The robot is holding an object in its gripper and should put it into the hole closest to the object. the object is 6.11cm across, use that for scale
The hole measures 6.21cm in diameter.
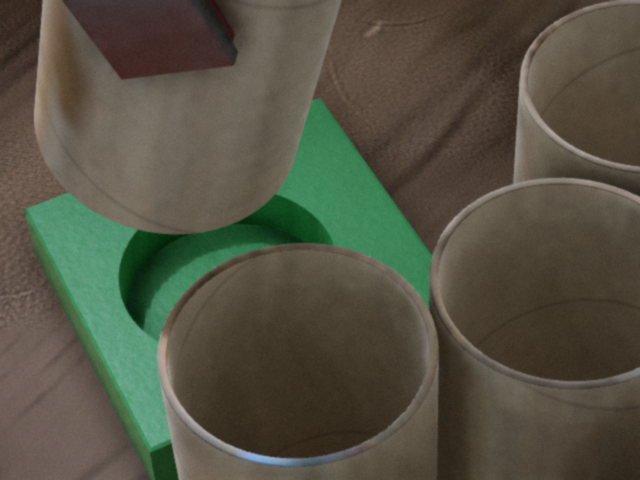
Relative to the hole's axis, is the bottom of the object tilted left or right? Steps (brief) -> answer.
Bottom at (167, 122)
10 mm back along its center line: (172, 96)
If it were straight, that would be at (162, 91)
The difference has a component of 8.7 px right
At about 4.41 px/mm, that's 8.7 / 4.41 = 2.0 mm
Its upper end leans asin(2.0 / 10) = 12° that way, so its bottom points left
Final answer: left

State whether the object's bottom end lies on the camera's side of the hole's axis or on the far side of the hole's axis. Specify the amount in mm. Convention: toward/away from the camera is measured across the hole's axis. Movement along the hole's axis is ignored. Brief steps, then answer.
Bottom at (167, 122), hole at (228, 269)
Gap along the axis ≈ 91.6 mm
Pushed straight in, it lands at (203, 359)
Its miss has a component of 86.2 px towards the camera
Scale that way ≈ 2.82 px/mm
Offset = 86.2 / 2.82 = 30.6 mm
Final answer: 30.6 mm to the camera's side

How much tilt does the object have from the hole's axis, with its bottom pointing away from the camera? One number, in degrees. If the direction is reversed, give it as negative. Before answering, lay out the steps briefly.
If it were straight, the object would be seen about 45° from end-on
It's seen about 36° from end-on
Its upper end leans 45 - 36 = 9° towards the camera, so its bottom points away from the camera
Final answer: 9

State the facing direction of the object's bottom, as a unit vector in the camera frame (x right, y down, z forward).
[-0.18, 0.53, 0.83]

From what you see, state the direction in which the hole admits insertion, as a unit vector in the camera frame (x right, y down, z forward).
[0.04, 0.65, 0.76]

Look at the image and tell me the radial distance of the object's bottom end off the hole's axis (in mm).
32.2

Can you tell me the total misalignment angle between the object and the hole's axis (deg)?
15
